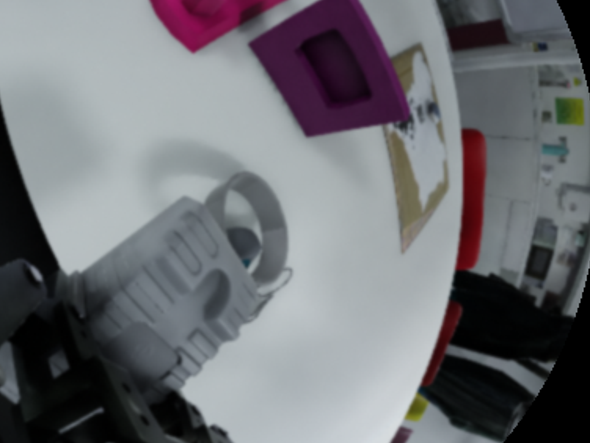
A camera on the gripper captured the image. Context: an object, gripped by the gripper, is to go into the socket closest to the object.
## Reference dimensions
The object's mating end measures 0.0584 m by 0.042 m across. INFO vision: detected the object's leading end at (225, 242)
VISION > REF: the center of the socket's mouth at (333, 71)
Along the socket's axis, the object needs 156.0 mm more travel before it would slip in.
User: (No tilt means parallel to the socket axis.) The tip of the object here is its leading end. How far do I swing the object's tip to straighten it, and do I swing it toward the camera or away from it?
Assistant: 4.2°, away from the camera
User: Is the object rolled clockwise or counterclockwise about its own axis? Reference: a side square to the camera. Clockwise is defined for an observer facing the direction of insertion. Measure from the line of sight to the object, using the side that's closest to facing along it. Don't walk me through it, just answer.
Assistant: clockwise
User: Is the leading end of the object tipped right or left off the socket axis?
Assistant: right
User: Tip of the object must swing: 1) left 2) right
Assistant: 1
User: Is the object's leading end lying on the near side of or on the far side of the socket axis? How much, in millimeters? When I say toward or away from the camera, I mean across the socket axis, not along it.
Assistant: 8 mm to the far side
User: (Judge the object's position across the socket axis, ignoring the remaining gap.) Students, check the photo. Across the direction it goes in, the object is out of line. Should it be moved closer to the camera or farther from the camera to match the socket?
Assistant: Closer
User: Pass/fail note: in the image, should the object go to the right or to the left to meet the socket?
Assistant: To the left
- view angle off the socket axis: 32.9 degrees
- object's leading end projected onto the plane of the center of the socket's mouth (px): (345, 90)
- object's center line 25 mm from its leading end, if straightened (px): (191, 280)
